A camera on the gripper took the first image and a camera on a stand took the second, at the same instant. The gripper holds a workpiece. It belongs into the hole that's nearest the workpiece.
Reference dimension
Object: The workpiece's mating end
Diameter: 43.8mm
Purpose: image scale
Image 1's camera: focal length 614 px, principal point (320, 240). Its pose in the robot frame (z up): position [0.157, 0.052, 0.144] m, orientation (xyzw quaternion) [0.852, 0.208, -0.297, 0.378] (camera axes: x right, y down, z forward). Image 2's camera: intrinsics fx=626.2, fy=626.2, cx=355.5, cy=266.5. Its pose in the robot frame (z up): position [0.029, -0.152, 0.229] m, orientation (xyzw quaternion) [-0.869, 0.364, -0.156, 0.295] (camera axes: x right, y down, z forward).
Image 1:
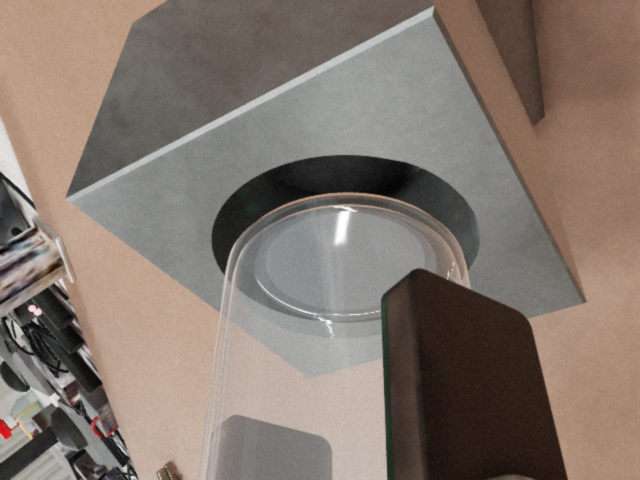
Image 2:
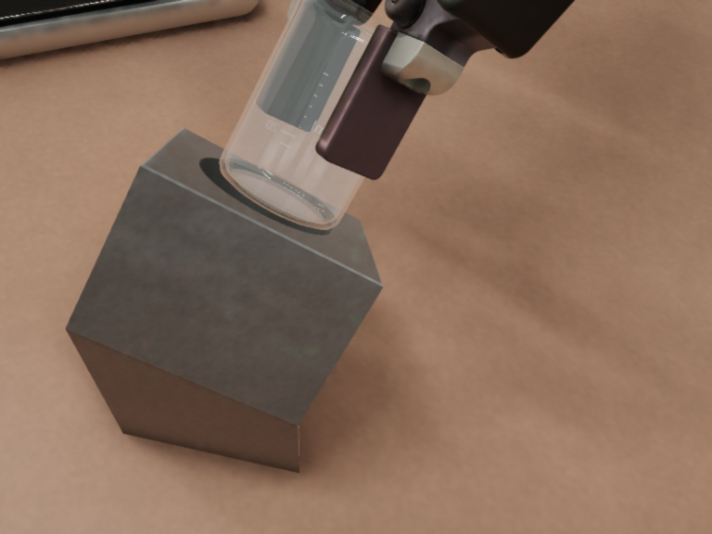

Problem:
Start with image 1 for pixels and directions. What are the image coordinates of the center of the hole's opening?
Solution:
(344, 252)
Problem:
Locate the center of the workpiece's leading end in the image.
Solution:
(344, 263)
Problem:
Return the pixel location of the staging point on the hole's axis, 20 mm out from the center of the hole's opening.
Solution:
(345, 349)
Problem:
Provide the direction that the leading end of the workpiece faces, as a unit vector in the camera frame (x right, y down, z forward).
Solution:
[0.00, -0.77, 0.64]
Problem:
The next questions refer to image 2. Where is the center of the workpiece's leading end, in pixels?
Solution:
(275, 199)
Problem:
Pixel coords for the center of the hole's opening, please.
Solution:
(268, 195)
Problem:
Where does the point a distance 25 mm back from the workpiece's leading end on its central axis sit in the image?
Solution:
(311, 132)
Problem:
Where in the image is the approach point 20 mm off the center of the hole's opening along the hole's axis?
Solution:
(296, 141)
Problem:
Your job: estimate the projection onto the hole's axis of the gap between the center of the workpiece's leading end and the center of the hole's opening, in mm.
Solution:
0.3
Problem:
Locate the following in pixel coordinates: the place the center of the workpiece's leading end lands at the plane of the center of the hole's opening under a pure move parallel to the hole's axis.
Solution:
(275, 200)
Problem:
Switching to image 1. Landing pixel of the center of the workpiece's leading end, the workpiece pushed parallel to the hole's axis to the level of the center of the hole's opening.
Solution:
(344, 262)
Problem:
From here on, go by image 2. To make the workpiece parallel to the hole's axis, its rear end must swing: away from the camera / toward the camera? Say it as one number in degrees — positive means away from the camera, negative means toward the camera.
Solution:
-1
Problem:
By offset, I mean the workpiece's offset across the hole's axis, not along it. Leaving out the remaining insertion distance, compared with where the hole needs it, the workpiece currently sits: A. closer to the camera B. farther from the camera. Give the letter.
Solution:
A
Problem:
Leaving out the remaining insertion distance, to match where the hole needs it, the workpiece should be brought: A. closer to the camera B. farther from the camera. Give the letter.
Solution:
B
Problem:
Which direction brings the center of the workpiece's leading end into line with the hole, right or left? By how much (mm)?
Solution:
2.9 mm left
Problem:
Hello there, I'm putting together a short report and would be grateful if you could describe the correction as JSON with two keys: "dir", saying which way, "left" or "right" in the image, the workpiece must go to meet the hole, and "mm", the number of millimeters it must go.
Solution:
{"dir": "left", "mm": 2.9}
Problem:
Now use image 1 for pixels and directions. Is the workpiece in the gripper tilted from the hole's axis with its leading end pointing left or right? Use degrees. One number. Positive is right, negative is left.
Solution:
-1
